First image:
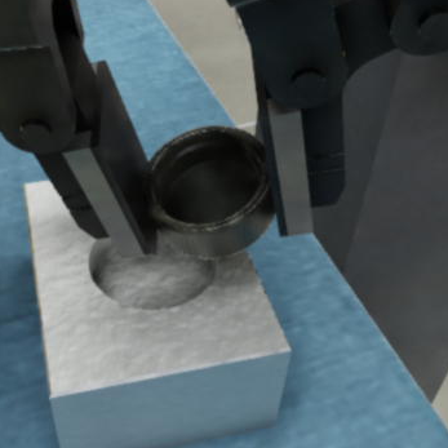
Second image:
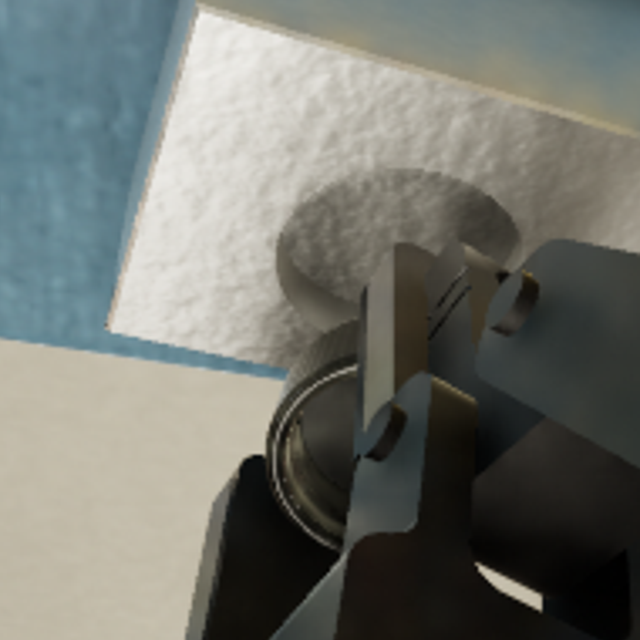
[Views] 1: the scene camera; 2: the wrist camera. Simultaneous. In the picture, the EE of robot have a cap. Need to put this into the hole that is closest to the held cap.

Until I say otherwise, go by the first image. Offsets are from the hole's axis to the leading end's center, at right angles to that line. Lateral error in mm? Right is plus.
13 mm

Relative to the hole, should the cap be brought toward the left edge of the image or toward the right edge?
It should be brought toward the left edge.

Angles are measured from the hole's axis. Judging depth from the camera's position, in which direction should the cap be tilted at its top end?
Away from the camera's position

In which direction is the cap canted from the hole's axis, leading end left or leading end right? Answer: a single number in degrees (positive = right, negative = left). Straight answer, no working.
14

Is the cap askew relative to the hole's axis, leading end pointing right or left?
Right

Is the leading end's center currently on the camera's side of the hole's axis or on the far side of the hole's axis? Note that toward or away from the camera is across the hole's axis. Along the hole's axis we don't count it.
Far side

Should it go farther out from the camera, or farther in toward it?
Farther in toward the camera, 8 mm.

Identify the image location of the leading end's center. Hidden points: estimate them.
(216, 208)

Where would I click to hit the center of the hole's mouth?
(153, 259)

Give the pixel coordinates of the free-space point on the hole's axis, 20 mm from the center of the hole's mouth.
(152, 190)

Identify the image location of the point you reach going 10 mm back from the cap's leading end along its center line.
(207, 181)

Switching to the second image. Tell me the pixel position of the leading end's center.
(395, 411)

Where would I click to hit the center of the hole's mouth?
(401, 265)

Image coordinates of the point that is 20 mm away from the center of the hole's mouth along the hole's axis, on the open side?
(403, 396)

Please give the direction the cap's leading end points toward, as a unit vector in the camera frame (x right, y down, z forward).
[-0.04, -0.48, 0.88]

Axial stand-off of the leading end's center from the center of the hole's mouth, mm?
8 mm

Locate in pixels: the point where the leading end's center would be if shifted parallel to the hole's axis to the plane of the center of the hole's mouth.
(394, 359)

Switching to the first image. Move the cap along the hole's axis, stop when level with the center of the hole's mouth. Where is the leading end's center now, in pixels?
(214, 234)
